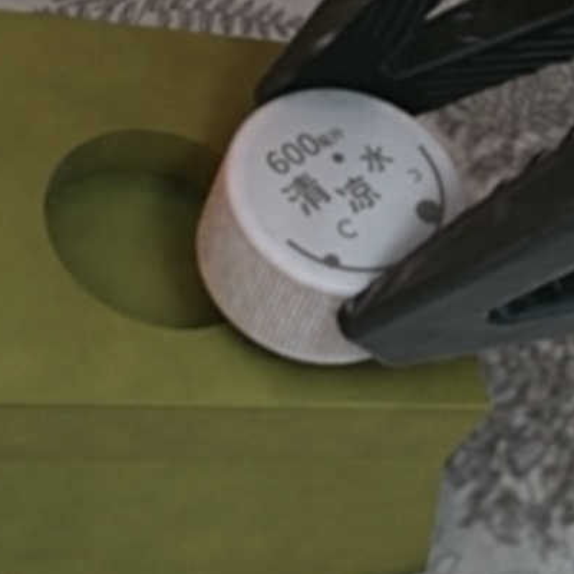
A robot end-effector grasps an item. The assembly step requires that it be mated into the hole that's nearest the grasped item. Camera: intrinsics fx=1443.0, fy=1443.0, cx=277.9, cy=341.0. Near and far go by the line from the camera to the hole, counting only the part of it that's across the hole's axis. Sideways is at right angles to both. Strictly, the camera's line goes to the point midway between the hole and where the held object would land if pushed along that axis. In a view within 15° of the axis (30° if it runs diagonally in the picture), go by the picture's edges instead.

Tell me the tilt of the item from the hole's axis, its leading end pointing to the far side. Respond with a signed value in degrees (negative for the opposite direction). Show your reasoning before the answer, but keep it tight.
If it were straight, the item would be seen about 42° from end-on
It's seen about 35° from end-on
Its back end leans 42 - 35 = 7° to the near side, so its leading end points to the far side
Final answer: 7

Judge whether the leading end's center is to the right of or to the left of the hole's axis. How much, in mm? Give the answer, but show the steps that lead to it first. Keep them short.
Leading end at [315, 256], hole at [165, 225]
Gap along the axis ≈ 6.0 mm
Pushed straight in, it lands at [298, 284]
Its miss has a component of 145.1 px right
Scale that way ≈ 8.12 px/mm
Offset = 145.1 / 8.12 = 17.9 mm
Final answer: right, 17.9 mm

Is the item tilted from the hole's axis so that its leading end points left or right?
right
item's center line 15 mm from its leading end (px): [348, 187]
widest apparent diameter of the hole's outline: 246 px
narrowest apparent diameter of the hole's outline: 188 px
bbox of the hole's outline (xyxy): [44, 129, 280, 329]
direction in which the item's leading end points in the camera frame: [-0.23, 0.47, 0.85]
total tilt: 8°
